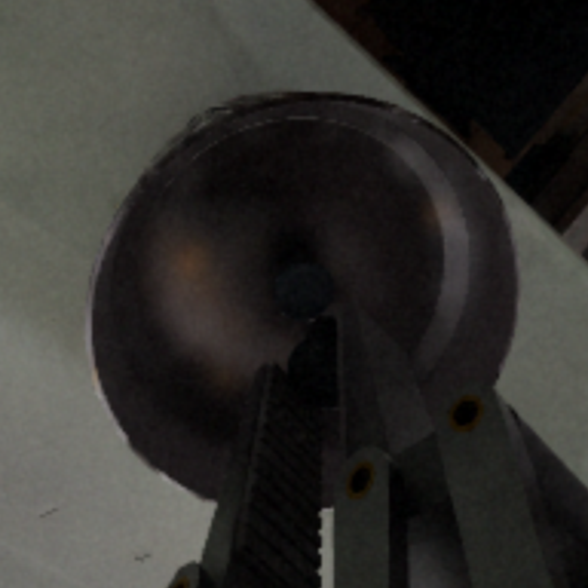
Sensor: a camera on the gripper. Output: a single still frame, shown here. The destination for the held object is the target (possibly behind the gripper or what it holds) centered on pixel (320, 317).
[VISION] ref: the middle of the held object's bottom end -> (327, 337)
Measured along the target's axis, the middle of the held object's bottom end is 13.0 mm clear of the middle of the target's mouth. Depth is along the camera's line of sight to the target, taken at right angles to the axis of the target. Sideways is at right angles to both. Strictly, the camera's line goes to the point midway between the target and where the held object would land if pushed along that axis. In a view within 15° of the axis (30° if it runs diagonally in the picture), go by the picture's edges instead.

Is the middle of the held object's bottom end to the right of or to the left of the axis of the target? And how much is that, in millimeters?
0.7 mm left
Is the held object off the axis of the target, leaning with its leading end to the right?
Yes
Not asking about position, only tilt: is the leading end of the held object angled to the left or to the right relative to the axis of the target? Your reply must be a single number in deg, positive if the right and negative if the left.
15
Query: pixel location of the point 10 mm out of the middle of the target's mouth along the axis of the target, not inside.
(327, 332)
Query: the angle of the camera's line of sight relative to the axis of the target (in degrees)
31
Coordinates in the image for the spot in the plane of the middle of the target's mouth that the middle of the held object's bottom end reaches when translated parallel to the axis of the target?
(318, 318)
